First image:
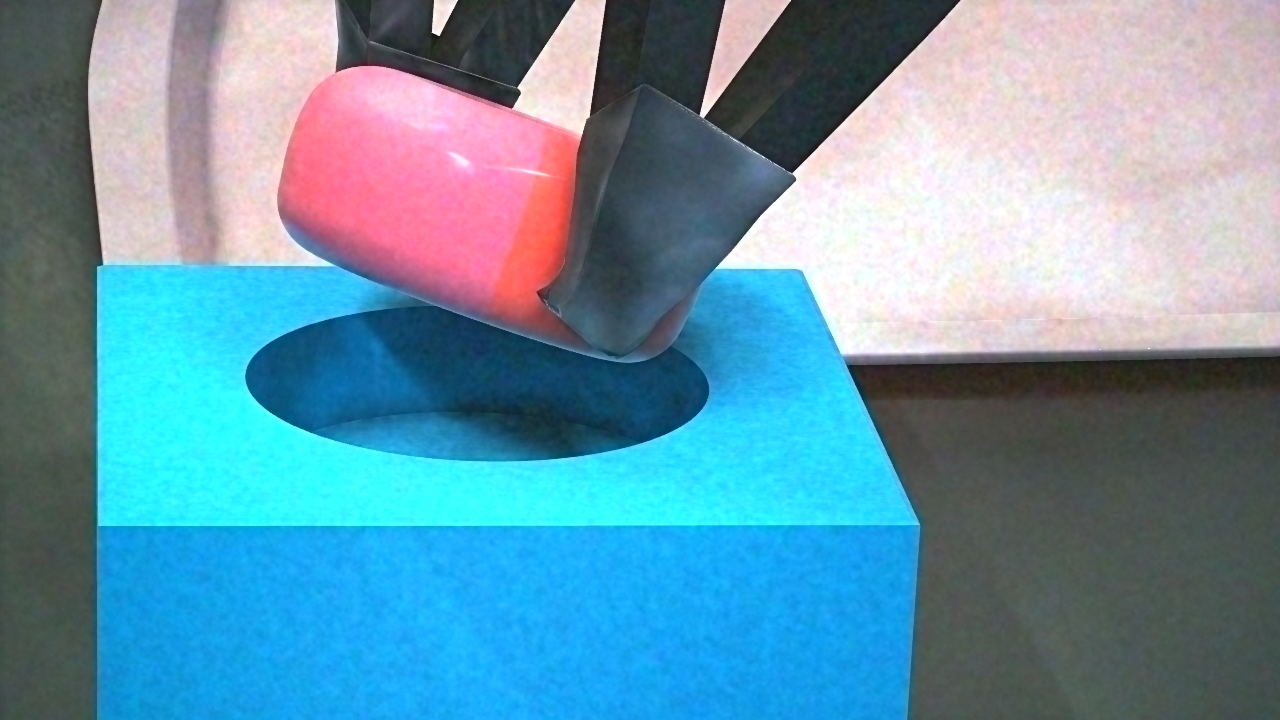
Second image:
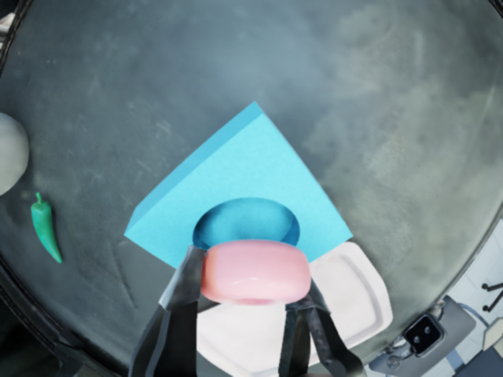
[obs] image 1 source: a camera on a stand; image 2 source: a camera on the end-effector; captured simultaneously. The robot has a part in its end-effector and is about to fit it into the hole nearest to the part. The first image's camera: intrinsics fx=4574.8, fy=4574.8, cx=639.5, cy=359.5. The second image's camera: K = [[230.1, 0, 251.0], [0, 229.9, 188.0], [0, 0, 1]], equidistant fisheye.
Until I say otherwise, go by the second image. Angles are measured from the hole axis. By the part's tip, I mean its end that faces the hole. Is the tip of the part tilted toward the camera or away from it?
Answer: toward
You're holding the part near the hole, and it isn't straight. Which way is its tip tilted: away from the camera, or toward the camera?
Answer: toward
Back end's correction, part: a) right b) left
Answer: a
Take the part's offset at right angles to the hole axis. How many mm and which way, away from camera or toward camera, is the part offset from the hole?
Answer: 1.0 mm away from the camera.
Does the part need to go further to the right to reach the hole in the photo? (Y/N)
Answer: N
